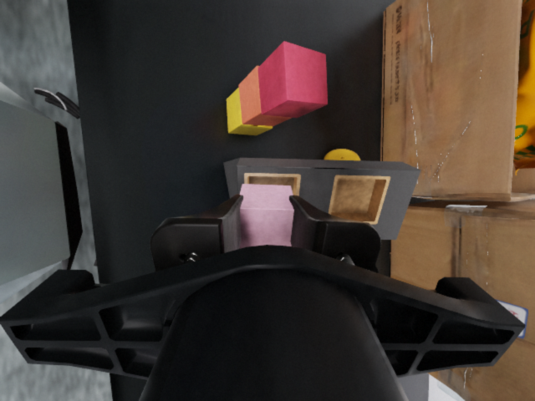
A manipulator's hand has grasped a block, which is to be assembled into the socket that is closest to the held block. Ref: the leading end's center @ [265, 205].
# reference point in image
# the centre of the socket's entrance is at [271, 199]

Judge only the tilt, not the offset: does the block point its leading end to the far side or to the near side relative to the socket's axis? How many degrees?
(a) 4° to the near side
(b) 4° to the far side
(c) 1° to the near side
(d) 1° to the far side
a

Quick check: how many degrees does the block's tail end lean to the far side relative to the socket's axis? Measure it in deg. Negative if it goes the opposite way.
4

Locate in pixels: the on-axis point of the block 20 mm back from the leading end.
[265, 220]

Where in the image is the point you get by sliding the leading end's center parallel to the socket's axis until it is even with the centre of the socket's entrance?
[265, 197]

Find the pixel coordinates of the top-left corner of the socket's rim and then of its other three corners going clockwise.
[247, 176], [297, 177], [293, 220], [247, 219]

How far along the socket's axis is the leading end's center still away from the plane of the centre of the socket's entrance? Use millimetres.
14.0 mm

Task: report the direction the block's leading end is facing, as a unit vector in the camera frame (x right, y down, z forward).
[-0.01, -0.50, 0.87]

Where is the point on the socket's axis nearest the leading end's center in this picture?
[271, 207]

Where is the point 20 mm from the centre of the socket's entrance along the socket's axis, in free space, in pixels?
[272, 210]

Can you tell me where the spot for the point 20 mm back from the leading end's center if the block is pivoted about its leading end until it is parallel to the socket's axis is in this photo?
[265, 218]

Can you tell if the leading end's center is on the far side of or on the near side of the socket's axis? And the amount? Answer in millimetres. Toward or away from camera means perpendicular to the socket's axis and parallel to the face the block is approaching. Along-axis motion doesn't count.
1.6 mm to the near side
